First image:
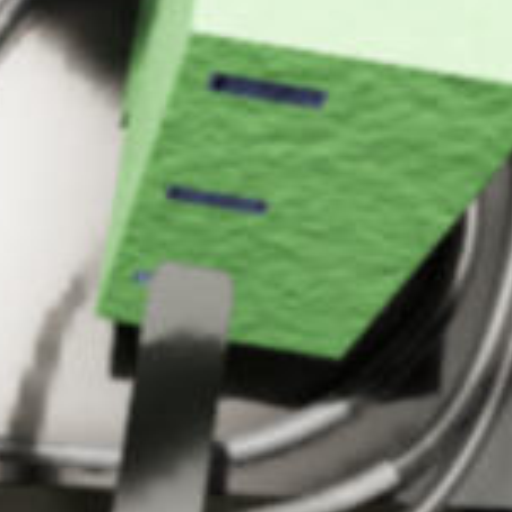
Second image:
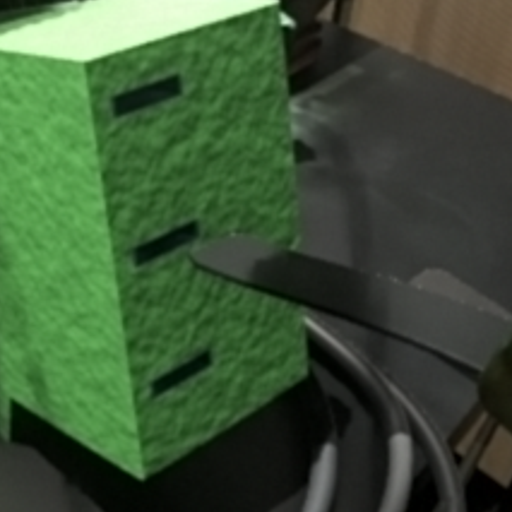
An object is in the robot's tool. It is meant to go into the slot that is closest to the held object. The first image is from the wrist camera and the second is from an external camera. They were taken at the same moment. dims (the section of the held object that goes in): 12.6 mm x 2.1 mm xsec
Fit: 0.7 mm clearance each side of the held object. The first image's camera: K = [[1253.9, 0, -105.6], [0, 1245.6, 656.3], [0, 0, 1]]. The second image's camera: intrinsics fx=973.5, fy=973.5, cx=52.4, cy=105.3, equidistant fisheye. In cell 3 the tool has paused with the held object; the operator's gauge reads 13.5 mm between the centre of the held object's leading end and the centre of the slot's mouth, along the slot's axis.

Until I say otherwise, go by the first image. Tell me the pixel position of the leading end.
(195, 266)
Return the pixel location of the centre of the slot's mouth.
(216, 200)
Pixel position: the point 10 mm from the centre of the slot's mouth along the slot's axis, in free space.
(207, 259)
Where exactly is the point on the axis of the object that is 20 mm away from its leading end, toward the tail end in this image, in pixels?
(174, 395)
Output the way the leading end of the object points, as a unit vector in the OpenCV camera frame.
[0.18, -0.98, 0.12]
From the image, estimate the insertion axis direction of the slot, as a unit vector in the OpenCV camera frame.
[0.19, -0.97, 0.18]
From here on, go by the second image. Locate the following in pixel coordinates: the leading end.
(210, 245)
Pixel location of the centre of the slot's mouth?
(167, 242)
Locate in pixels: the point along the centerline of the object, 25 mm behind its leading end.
(332, 293)
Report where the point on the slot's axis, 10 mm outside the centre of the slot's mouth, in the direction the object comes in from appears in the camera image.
(207, 256)
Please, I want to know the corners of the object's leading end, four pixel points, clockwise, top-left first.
(185, 253), (235, 231), (235, 238), (185, 260)
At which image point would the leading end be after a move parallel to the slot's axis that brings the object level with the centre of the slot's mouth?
(155, 227)
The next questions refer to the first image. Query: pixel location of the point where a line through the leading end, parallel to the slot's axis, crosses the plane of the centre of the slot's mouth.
(208, 184)
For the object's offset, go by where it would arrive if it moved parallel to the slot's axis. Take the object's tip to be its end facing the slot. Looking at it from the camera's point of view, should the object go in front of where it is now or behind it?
behind
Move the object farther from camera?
Yes
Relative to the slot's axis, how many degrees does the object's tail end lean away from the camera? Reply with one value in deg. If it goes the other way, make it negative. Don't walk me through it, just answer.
3
